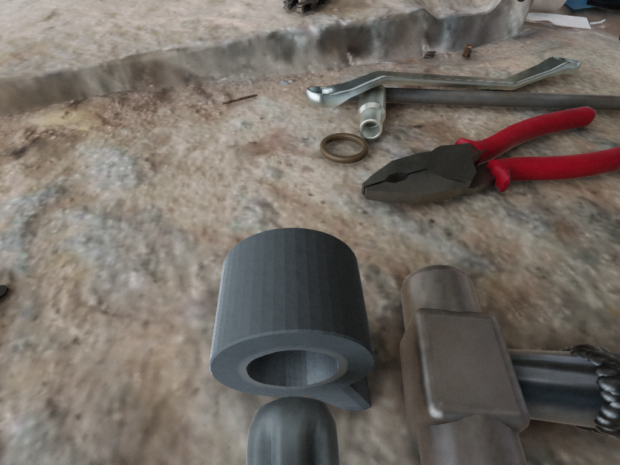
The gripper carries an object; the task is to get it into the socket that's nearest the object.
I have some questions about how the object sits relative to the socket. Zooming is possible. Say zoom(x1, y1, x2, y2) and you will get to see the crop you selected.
zoom(190, 265, 390, 465)
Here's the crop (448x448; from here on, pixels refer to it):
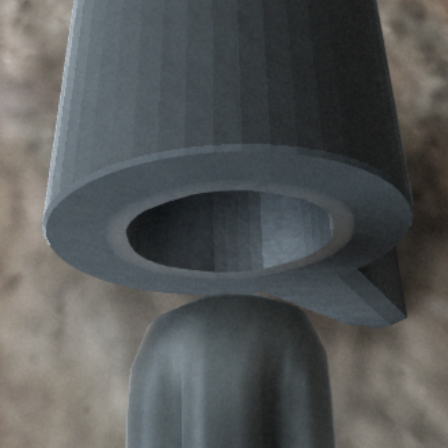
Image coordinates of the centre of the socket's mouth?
(231,235)
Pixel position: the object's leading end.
(228,308)
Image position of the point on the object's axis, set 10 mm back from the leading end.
(231,410)
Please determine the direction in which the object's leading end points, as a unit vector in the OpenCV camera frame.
[-0.07, -0.72, 0.69]
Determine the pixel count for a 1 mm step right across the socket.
8.2
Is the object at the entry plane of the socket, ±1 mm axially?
No
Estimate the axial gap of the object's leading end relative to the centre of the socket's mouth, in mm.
9 mm
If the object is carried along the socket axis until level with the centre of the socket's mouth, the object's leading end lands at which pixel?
(226,227)
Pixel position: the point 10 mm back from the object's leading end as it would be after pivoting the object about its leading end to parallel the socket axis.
(229,411)
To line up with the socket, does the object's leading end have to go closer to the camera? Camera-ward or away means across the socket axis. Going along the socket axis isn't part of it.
No
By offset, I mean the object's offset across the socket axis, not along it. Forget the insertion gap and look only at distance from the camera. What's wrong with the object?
Too close to the camera.
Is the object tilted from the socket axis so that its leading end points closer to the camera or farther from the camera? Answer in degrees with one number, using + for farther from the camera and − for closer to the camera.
1
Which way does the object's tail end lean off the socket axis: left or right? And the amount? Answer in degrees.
Right, 1 degree
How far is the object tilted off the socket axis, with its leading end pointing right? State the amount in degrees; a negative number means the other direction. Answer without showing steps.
-1
